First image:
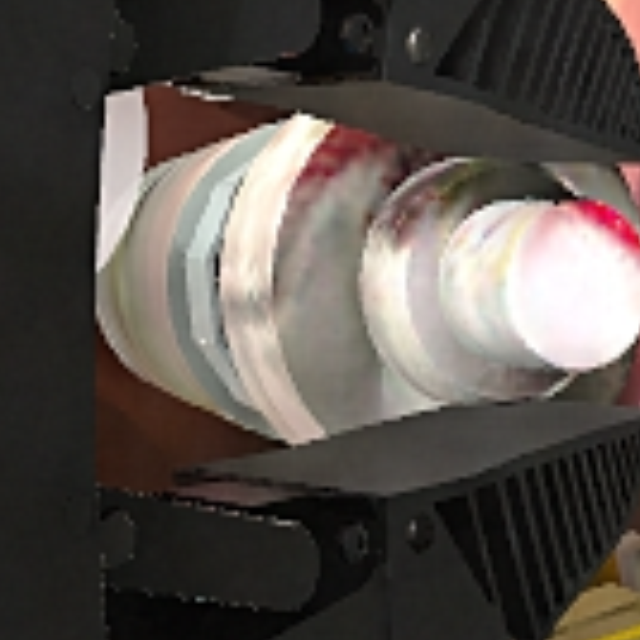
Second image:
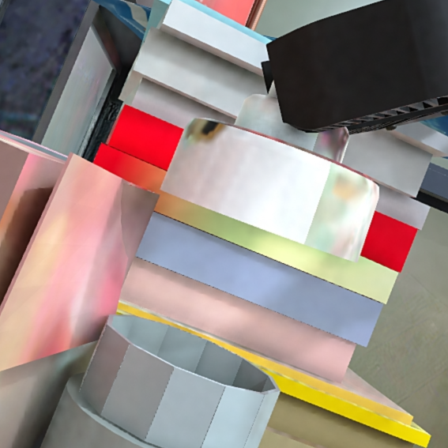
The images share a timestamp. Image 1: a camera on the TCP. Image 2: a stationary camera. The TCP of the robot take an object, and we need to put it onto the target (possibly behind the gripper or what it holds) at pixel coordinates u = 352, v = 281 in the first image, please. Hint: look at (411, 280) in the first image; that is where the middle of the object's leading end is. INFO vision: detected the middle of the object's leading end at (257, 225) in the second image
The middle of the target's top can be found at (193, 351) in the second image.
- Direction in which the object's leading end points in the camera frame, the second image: [-0.35, 0.94, -0.04]

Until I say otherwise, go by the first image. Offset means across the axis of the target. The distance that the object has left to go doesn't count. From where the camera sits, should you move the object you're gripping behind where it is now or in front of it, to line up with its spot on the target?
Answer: Behind
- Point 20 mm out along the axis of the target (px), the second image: (219, 288)
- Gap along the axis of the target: 4.14 cm
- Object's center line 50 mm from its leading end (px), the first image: (562, 284)
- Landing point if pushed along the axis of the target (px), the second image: (204, 356)
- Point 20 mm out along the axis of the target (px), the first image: (387, 283)
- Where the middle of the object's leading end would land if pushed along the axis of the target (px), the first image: (333, 278)

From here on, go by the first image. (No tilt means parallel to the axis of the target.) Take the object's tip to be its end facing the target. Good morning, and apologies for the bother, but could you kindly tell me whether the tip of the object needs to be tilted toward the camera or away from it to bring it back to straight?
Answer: Away

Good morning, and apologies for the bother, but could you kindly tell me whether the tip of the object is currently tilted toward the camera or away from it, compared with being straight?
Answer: Toward
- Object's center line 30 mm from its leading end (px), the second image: (292, 130)

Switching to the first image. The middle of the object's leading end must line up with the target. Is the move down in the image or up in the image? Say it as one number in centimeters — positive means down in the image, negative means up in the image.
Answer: 0.05

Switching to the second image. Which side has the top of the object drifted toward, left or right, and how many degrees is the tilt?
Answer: Left, 2°
